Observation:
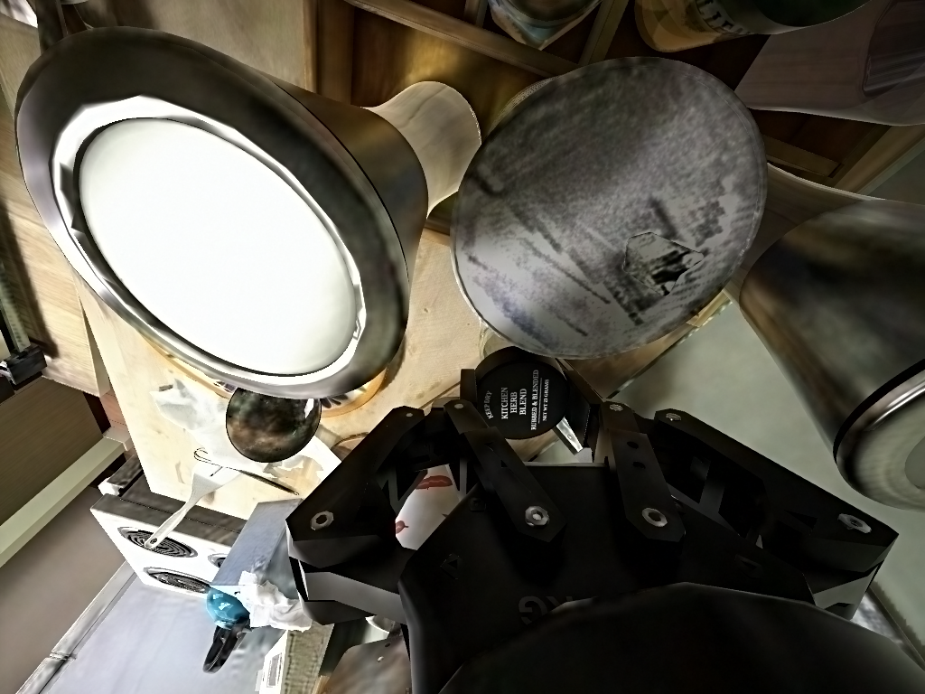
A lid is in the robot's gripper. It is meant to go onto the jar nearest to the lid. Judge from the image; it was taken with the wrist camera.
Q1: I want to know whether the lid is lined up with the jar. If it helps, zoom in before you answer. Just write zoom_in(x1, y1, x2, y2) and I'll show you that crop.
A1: zoom_in(420, 300, 590, 470)
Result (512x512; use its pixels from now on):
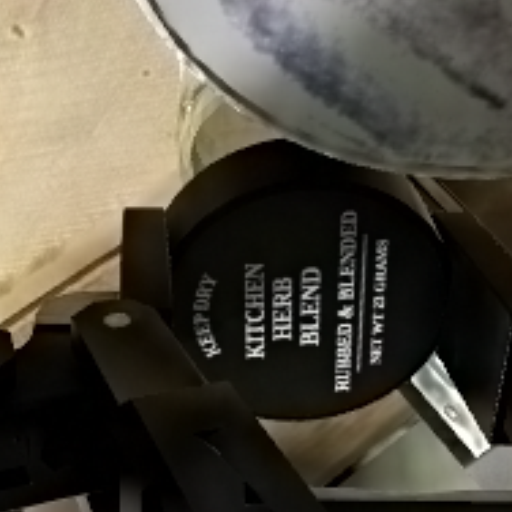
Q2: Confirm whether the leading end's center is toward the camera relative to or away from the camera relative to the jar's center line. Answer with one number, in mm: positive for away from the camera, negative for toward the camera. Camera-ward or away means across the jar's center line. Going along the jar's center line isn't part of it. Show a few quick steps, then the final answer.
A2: Leading end at [291, 261], jar at [290, 166]
Gap along the axis ≈ 25.8 mm
Pushed straight on, it lands at [289, 166]
Its miss has a component of 0.8 px toward the camera
Scale that way ≈ 3.93 px/mm
Offset = 0.8 / 3.93 = 0.2 mm
=> -0.2
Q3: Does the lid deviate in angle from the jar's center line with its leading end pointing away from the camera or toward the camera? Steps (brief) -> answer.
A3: If it were straight, the lid would be seen about 45° from end-on
It's seen about 35° from end-on
Its rear end leans 45 - 35 = 10° toward the camera, so its leading end points away from the camera
=> away
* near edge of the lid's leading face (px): [284, 136]
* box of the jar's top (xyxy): [179, 74, 405, 246]
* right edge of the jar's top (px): [407, 164]
